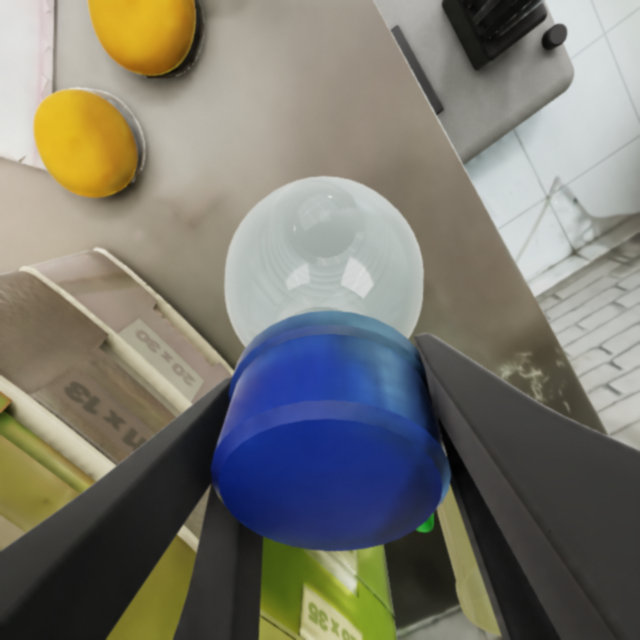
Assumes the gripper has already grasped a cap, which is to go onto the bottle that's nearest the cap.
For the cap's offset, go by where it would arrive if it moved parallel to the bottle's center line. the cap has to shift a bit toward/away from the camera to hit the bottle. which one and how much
away, 5 mm

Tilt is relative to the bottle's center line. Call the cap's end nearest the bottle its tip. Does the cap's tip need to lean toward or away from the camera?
It needs to lean away from the camera.

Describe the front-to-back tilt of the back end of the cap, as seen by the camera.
Leaning away from the camera

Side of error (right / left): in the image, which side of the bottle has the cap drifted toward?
Right

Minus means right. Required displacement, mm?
2 mm
